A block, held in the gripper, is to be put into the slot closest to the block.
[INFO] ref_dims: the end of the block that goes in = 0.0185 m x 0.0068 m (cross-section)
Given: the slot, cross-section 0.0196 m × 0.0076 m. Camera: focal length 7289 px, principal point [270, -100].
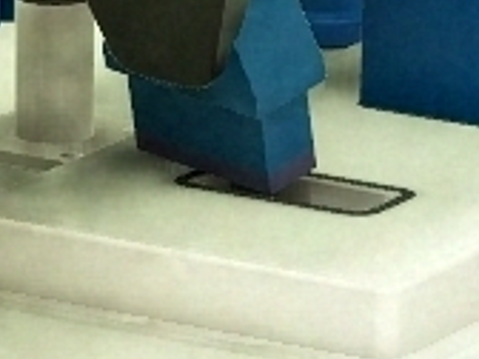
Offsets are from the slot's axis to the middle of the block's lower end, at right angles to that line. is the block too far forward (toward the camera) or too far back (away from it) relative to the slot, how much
too far back, 4.7 mm
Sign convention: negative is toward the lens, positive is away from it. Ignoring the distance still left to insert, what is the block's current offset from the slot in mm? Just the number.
4.7
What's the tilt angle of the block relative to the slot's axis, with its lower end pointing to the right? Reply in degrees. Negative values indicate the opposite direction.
7
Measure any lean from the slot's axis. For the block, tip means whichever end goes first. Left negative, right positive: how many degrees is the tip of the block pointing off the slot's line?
7°
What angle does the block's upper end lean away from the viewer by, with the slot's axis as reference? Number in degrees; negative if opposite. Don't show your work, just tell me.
-13
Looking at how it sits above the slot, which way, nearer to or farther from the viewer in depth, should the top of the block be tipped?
Away from the viewer
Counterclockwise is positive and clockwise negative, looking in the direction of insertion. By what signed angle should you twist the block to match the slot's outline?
+12°
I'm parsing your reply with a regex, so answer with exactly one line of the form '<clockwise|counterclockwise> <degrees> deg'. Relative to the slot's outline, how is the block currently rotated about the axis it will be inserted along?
clockwise 12 deg
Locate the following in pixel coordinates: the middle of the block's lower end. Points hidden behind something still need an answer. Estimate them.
[226, 158]
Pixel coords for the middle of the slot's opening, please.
[294, 187]
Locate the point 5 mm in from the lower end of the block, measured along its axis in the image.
[220, 113]
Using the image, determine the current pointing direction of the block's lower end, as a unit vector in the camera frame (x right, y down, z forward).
[0.11, 0.89, 0.44]
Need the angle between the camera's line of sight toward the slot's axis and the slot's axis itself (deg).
74°
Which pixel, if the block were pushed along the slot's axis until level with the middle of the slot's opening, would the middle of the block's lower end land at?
[226, 173]
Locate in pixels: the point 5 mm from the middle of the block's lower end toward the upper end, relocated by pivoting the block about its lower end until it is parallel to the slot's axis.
[227, 109]
